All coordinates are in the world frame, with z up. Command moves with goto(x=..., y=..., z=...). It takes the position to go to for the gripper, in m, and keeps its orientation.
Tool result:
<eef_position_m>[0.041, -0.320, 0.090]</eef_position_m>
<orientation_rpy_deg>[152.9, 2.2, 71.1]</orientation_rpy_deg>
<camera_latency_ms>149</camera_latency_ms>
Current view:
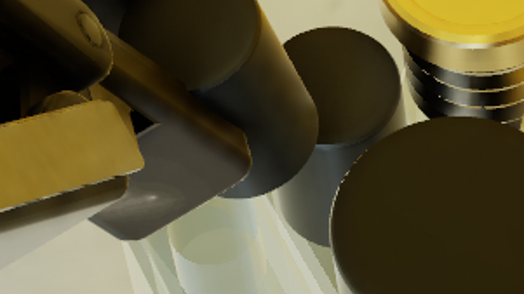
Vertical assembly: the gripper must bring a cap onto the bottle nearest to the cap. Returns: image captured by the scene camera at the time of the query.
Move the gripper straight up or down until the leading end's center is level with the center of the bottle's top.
goto(x=0.041, y=-0.320, z=0.070)
